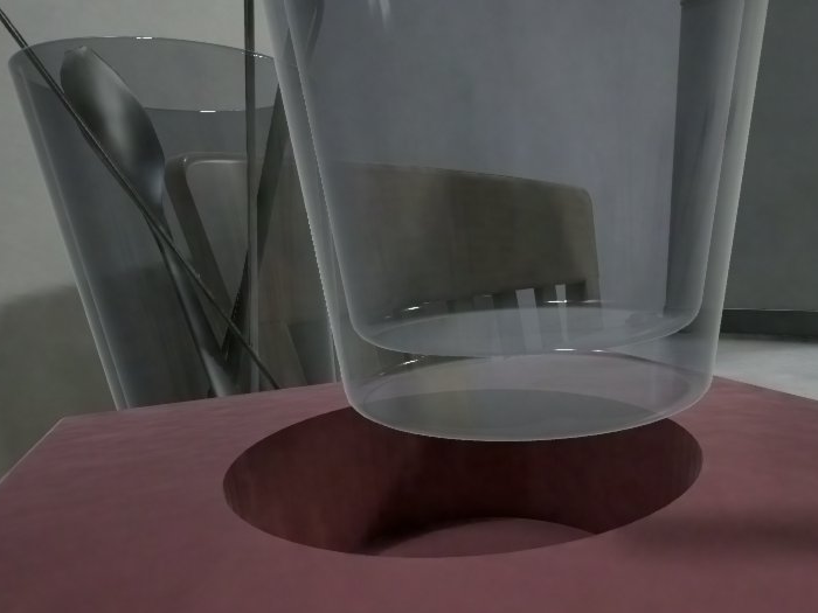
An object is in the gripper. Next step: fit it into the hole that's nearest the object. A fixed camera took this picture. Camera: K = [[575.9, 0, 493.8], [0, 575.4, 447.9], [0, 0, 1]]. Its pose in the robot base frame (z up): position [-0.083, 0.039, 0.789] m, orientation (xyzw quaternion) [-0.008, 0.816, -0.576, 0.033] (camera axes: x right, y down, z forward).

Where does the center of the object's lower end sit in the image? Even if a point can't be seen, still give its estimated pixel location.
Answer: (525, 386)
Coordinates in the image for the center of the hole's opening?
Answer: (465, 442)
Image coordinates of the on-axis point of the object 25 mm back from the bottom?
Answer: (520, 242)
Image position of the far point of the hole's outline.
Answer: (472, 389)
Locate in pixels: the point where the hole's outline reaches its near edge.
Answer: (451, 557)
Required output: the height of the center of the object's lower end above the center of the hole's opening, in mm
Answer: 3.5
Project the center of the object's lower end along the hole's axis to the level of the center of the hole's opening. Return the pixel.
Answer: (526, 404)
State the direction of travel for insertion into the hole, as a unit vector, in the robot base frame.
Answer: [0.00, 0.00, -1.00]
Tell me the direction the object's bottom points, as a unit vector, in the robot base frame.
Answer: [-0.01, -0.02, -1.00]
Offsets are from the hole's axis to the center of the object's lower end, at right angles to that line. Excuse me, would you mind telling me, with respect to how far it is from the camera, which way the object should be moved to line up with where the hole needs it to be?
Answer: Nearer the camera
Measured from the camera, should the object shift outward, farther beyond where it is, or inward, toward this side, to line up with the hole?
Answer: Inward
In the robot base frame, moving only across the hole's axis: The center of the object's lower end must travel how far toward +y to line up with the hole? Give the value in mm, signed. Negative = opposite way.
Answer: 21.2
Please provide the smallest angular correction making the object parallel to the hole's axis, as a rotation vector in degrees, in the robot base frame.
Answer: [1, 0, 0]
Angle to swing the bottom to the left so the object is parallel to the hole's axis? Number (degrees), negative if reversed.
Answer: 1
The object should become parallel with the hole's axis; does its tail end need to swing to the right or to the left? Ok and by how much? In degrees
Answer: 1° right
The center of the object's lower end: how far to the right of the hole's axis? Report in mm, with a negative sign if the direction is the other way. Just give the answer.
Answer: 10.4
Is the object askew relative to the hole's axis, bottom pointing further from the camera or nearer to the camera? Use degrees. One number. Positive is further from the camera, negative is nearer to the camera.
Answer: 1
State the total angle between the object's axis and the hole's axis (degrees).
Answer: 1
